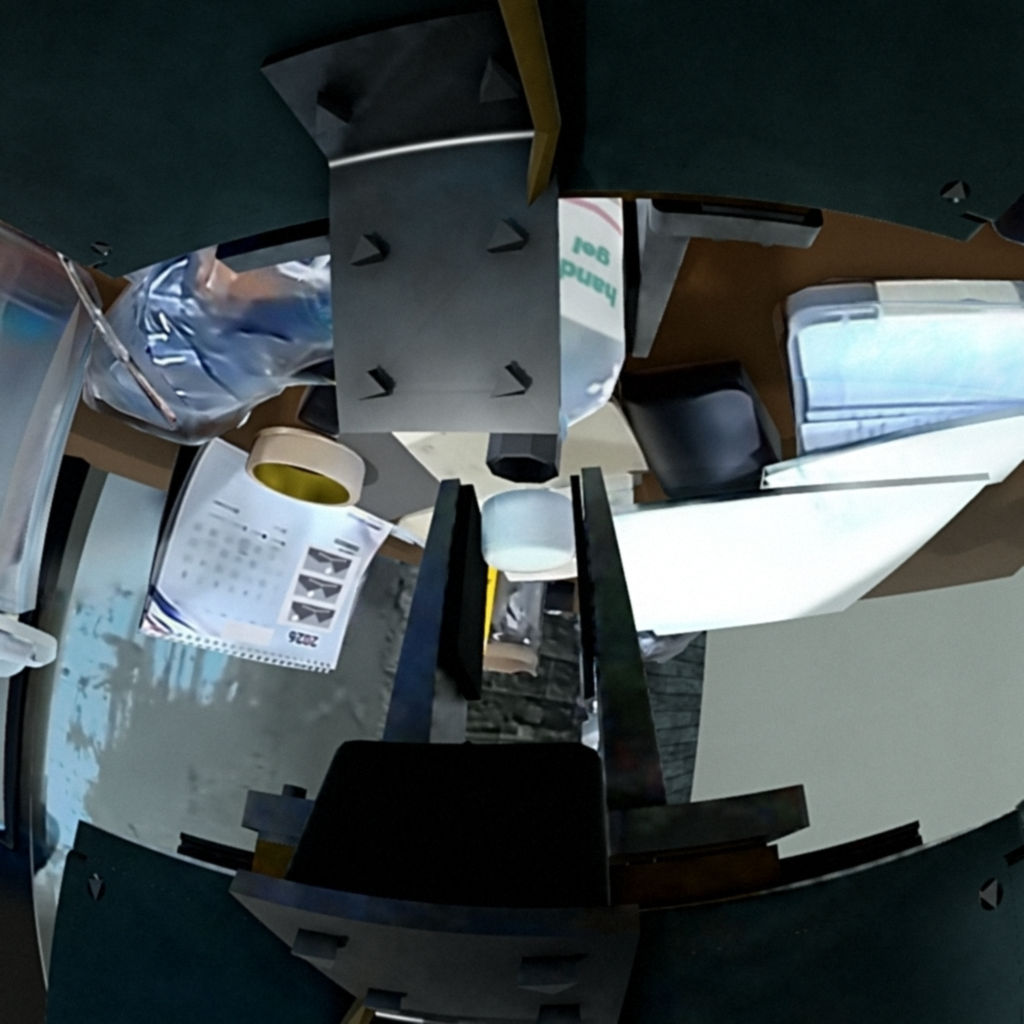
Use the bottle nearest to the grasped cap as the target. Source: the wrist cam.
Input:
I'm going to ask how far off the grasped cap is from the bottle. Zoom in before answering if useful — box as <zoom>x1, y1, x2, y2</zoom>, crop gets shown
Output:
<zoom>430, 420, 610, 600</zoom>
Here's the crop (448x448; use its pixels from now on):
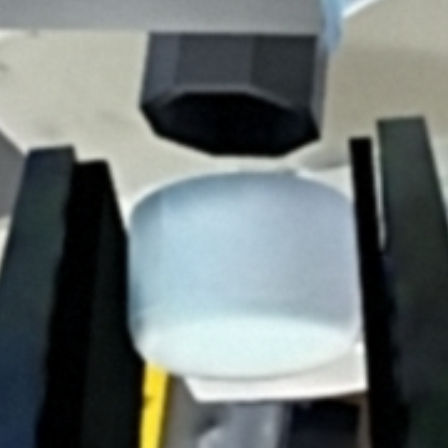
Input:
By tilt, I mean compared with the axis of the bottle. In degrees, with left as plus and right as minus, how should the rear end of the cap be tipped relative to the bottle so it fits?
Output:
+7°
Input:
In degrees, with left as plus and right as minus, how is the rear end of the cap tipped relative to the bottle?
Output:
-7°
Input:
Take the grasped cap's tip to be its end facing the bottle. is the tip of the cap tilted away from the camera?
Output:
yes
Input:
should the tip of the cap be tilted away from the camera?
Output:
no
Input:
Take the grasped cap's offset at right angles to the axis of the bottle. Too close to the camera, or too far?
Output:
Too far.
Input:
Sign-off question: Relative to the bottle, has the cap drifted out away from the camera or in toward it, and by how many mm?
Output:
Out away from the camera, 7.0 mm
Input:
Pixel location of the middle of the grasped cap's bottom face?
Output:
[242, 222]
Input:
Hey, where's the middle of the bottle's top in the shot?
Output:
[230, 124]
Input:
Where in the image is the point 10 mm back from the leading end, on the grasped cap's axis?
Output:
[245, 321]
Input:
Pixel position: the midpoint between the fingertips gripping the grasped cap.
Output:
[239, 230]
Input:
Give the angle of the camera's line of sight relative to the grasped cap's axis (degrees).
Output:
66 degrees
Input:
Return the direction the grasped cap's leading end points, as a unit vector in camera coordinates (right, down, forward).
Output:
[-0.01, -0.92, 0.40]
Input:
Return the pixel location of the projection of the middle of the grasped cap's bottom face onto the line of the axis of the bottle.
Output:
[223, 193]
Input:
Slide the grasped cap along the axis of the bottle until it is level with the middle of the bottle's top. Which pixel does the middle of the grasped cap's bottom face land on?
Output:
[249, 155]
